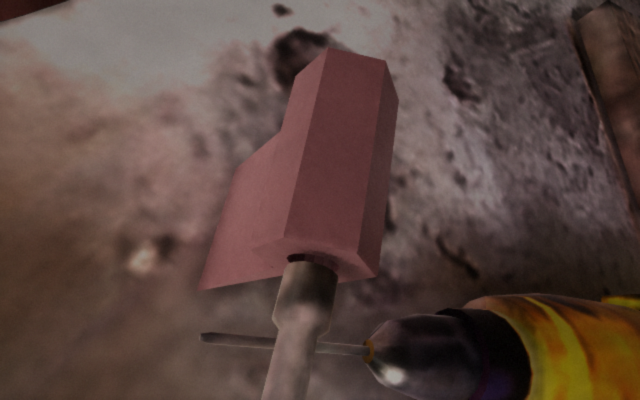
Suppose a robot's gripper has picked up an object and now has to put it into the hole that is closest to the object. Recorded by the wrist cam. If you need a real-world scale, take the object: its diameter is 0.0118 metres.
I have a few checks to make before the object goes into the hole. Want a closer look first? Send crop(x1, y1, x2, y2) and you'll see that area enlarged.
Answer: crop(210, 170, 440, 400)
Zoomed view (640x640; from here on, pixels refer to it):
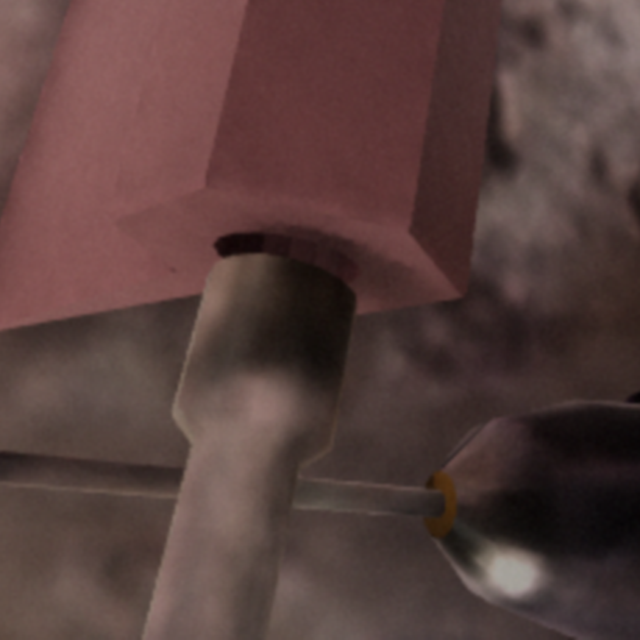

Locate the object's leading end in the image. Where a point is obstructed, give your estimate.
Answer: [282, 290]

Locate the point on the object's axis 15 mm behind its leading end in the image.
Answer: [240, 481]

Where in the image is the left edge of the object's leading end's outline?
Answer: [208, 274]

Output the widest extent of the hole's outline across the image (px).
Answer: 151

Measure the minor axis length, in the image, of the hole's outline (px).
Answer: 45

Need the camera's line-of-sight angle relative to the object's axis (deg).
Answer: 66

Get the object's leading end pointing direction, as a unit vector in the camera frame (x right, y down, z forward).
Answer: [0.19, -0.80, 0.57]

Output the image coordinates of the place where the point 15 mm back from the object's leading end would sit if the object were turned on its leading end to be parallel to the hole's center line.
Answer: [244, 488]

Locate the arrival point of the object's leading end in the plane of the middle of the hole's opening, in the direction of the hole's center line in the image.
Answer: [292, 243]

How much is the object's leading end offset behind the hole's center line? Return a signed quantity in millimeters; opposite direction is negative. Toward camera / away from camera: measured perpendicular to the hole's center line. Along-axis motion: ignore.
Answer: -5

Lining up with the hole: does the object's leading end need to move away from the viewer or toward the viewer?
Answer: away

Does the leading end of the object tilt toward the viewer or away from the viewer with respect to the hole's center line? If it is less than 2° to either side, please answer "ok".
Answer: away

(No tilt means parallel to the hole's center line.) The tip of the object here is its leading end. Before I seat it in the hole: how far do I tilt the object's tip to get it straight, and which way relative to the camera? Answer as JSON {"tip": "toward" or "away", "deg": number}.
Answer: {"tip": "toward", "deg": 9}
